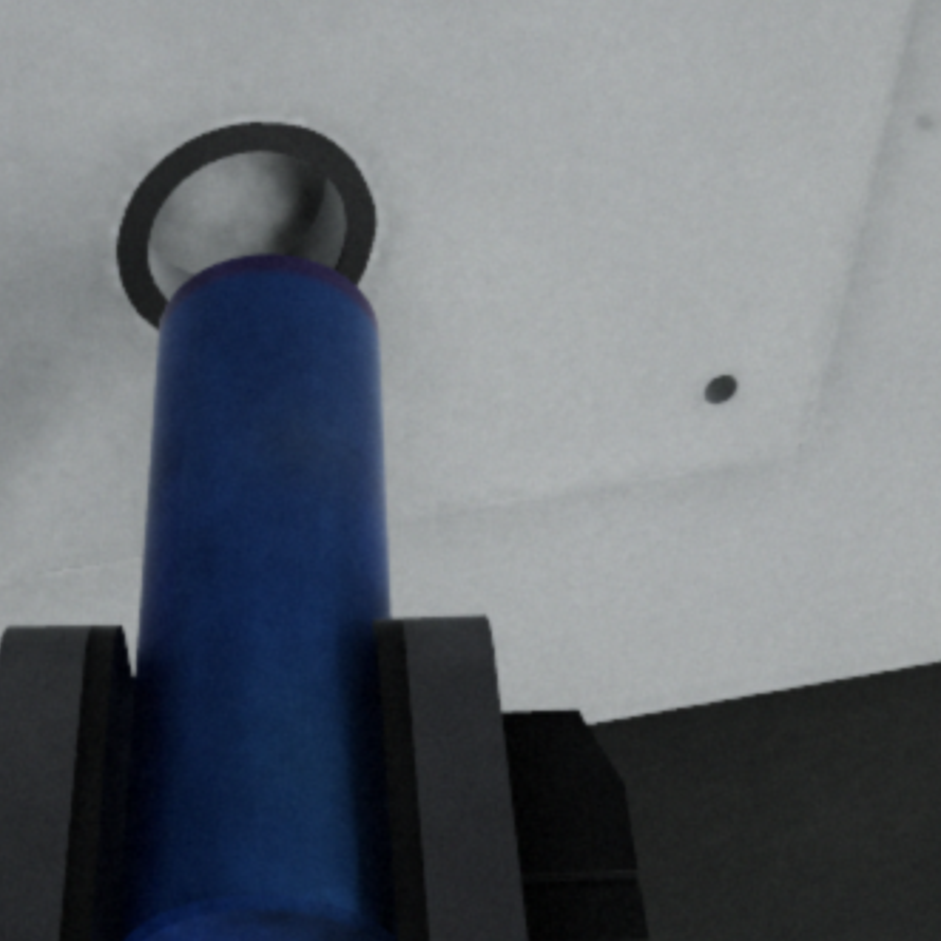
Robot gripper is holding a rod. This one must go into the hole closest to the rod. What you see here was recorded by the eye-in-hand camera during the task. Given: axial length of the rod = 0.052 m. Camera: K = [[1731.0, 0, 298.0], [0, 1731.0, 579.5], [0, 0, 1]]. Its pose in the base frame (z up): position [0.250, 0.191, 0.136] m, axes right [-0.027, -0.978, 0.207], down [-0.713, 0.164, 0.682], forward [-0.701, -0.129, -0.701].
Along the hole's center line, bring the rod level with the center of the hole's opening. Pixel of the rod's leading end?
(225, 203)

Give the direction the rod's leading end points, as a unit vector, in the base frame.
[0.10, -0.20, -0.97]

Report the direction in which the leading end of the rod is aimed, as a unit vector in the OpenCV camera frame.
[0.00, -0.77, 0.64]

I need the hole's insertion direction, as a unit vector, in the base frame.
[0.00, 0.00, -1.00]

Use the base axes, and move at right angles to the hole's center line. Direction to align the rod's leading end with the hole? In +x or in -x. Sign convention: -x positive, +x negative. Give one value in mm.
+4.3

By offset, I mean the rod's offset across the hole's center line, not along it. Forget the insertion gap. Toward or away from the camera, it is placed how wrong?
Too much toward the camera

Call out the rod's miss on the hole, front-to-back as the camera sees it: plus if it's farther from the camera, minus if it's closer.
-4.6 mm

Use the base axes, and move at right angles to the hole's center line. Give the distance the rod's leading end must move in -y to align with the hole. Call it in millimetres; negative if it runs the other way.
+1.8

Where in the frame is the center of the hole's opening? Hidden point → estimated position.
(249, 244)

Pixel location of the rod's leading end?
(269, 334)

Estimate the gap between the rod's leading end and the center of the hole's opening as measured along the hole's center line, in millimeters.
18.2 mm

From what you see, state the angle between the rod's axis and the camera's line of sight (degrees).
42°

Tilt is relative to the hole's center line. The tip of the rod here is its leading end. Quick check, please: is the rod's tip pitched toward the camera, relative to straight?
Yes

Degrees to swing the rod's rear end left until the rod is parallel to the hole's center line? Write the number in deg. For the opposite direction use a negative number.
-13

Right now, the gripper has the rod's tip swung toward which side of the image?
Right

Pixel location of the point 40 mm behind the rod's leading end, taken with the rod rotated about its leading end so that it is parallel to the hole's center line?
(405, 740)
